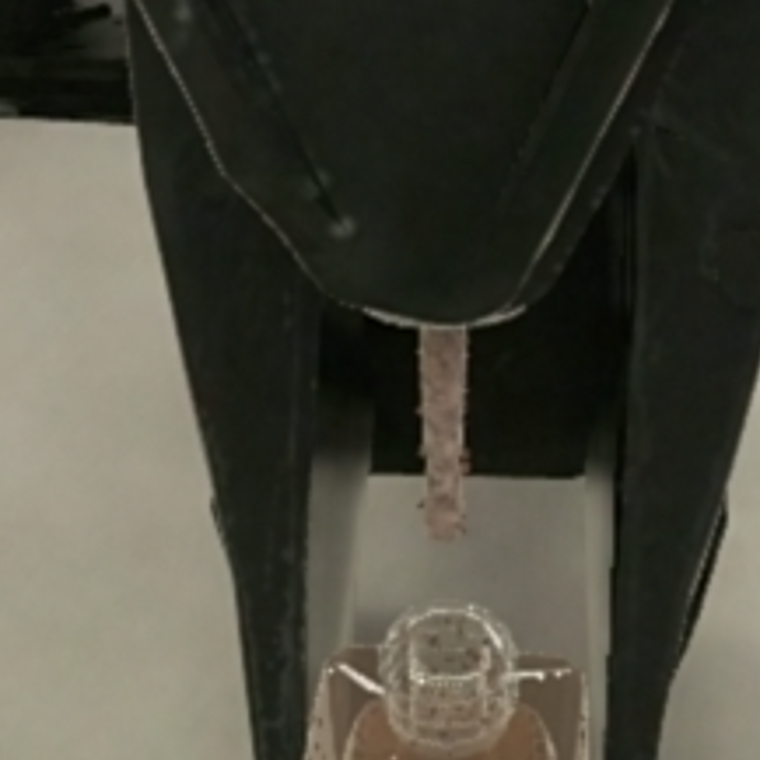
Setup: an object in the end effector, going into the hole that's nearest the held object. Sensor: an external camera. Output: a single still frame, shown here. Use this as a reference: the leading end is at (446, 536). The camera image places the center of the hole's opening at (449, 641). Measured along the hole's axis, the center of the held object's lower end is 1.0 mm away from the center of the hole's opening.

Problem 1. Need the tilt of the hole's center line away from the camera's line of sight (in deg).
42 deg
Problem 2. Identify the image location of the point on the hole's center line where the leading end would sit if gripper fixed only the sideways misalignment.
(448, 633)
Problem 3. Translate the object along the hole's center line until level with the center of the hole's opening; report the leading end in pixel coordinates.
(447, 544)
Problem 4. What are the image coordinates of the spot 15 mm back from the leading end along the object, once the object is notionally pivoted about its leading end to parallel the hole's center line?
(445, 401)
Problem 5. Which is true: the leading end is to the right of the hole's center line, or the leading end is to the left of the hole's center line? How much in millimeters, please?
0.0 mm
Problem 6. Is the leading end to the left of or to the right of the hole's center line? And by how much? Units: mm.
0.0 mm
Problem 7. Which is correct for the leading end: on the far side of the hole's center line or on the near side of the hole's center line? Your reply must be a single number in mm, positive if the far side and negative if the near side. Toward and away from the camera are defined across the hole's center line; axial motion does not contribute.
11.9
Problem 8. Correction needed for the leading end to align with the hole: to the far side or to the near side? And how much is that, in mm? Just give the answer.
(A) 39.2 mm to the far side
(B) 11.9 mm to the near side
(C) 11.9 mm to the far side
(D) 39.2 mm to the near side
B
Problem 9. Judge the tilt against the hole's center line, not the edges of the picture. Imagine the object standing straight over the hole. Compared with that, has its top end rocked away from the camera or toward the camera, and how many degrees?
Away from the camera, 4 degrees.
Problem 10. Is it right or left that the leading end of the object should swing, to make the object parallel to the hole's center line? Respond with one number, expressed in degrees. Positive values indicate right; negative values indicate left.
1
